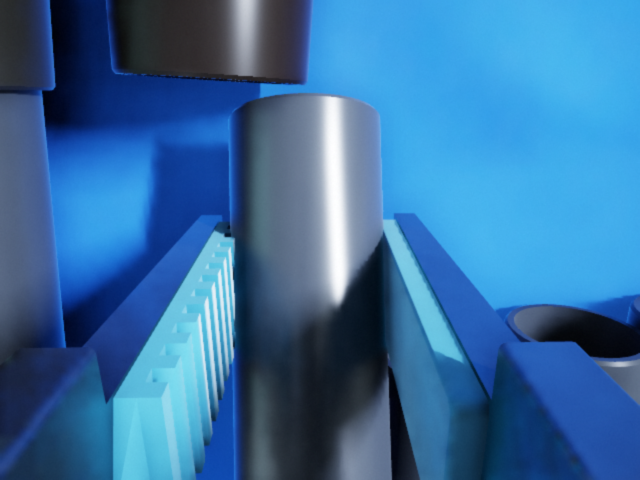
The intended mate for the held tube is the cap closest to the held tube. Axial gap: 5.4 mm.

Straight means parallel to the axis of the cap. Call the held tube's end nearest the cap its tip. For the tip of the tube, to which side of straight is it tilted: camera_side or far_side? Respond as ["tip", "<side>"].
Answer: ["tip", "far_side"]
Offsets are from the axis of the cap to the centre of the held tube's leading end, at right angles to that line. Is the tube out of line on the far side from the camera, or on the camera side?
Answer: On the far side from the camera, 2 mm.
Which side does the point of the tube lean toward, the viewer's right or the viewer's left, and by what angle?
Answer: The viewer's left, 2°
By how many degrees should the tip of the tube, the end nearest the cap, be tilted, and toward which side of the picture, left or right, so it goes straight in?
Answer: 2° to the right
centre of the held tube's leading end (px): (304, 118)
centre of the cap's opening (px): (214, 78)
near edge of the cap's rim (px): (204, 74)
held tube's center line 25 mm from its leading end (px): (308, 268)
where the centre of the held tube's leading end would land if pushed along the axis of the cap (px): (306, 84)
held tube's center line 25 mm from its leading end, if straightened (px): (297, 260)
